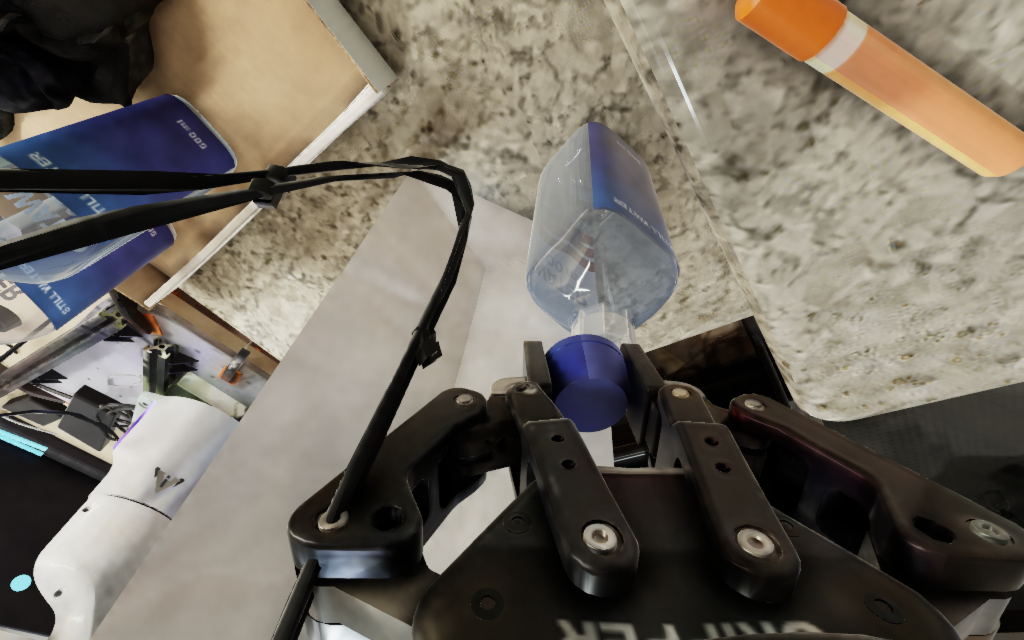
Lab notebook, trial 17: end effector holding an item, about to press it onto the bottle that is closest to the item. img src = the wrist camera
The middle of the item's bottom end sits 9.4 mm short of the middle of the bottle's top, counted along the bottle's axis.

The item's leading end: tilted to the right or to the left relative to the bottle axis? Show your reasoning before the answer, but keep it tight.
Leading end at [581, 366]
20 mm back along its center line: [589, 403]
If it were straight, that would be at [581, 409]
The difference has a component of 8.4 px to the right
At about 2.94 px/mm, that's 8.4 / 2.94 = 2.9 mm
Its tail end leans asin(2.9 / 20) = 8° that way, so its leading end points to the left
Final answer: Left
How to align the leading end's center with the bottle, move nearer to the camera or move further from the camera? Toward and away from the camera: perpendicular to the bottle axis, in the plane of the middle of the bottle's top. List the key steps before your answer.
Leading end at [581, 366], bottle at [604, 354]
Gap along the axis ≈ 9.4 mm
Pushed straight on, it lands at [582, 349]
Its miss has a component of 5.9 px nearer to the camera
Scale that way ≈ 1.76 px/mm
Offset = 5.9 / 1.76 = 3.4 mm
Final answer: Further
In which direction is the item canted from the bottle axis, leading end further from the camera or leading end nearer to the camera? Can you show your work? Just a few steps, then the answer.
Leading end at [581, 366]
20 mm back along its center line: [589, 403]
If it were straight, that would be at [581, 409]
The difference has a component of 4.9 px nearer to the camera
At about 1.79 px/mm, that's 4.9 / 1.79 = 2.7 mm
Its tail end leans asin(2.7 / 20) = 8° that way, so its leading end points further from the camera
Final answer: Further
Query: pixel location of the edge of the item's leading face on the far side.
[583, 397]
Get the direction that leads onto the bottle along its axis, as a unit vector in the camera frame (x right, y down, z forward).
[0.12, -0.66, 0.74]
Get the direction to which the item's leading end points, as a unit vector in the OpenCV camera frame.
[0.00, -0.55, 0.84]
